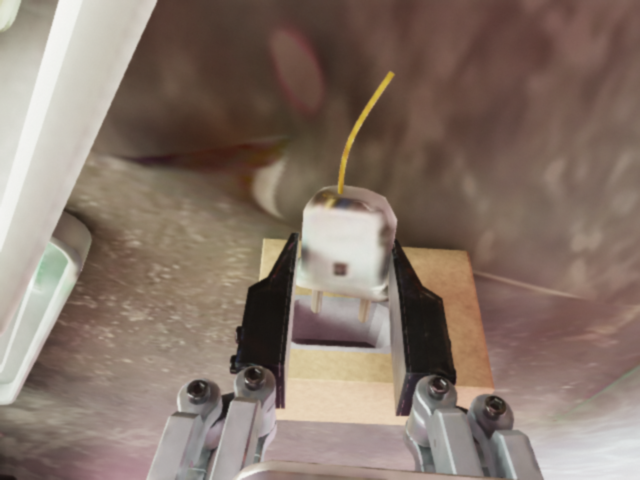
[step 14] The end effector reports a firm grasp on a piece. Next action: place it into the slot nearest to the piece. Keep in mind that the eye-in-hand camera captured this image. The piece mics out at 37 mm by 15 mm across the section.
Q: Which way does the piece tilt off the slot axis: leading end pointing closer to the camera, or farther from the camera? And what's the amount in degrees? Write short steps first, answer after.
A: If it were straight, the piece would be seen about 31° from end-on
It's seen about 47° from end-on
Its back end leans 47 - 31 = 16° farther from the camera, so its leading end points closer to the camera
Final answer: 16 degrees closer

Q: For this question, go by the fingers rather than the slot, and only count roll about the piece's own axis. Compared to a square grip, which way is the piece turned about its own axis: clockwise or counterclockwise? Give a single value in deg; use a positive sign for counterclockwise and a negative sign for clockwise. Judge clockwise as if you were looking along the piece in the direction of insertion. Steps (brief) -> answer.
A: Across its leading end, its midline runs from [311, 310] to [367, 322]
Square in the fingers, that would run from [310, 314] to [367, 318]
So it's rolled about 11° clockwise
Final answer: -11

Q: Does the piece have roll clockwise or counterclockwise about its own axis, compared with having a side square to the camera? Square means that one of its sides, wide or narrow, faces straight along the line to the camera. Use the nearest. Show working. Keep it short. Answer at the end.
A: Across its leading end, its midline runs from [311, 310] to [367, 322]
Square to the camera, that would run from [310, 313] to [367, 319]
So it's rolled about 7° clockwise
Final answer: clockwise

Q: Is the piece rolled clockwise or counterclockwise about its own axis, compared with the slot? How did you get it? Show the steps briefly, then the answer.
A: Across its leading end, its midline runs from [311, 310] to [367, 322]
Matched to the slot, that would run from [310, 315] to [367, 317]
So it's rolled about 13° clockwise
Final answer: clockwise

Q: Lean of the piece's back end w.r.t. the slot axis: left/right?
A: left

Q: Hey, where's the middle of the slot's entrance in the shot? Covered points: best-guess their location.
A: [338, 323]

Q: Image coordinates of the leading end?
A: [339, 316]

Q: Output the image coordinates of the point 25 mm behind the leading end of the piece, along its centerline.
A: [345, 262]

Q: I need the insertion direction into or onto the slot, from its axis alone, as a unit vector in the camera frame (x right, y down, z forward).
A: [-0.08, 0.62, 0.78]

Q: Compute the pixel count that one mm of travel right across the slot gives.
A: 2.7

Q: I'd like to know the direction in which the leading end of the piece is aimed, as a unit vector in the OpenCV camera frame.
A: [-0.06, 0.81, 0.58]

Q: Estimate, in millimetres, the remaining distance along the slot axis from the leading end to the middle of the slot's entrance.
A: 4.5 mm

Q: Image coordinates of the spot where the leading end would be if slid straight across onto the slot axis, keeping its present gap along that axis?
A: [340, 317]

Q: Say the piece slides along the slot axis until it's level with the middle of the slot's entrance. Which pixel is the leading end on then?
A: [338, 322]
